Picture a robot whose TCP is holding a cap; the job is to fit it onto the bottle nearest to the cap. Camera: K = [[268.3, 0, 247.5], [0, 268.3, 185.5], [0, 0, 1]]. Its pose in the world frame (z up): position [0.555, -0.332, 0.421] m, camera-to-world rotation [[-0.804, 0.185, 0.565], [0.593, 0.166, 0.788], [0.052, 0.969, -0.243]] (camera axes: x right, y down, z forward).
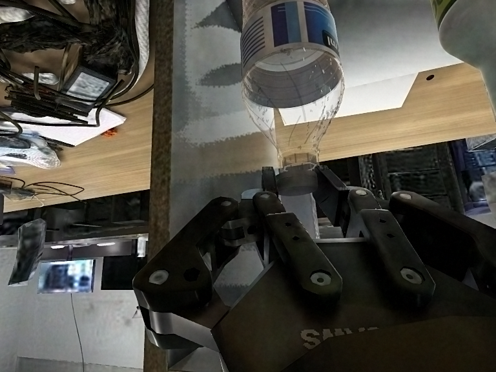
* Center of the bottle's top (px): [299, 167]
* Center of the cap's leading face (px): [294, 176]
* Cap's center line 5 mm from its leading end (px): [295, 184]
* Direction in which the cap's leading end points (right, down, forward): [-0.05, -0.96, 0.27]
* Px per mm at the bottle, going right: 1.6
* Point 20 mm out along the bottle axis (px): [302, 199]
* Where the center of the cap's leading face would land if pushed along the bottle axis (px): [294, 168]

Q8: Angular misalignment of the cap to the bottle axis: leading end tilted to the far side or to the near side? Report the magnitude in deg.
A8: 2° to the far side

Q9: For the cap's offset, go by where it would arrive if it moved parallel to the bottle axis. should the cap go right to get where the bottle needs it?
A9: yes

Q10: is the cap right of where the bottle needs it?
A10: no

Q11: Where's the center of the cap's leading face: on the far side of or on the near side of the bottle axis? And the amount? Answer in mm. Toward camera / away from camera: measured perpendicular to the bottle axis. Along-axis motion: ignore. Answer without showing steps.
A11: 0.0 mm

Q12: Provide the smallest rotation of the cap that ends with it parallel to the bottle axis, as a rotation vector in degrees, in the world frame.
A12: [-1, 1, 0]

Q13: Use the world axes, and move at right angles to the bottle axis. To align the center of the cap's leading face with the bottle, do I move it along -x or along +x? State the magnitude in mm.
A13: 3.1 mm -x

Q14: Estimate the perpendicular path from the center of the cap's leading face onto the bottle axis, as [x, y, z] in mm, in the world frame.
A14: [-3.1, 1.4, 0.0]
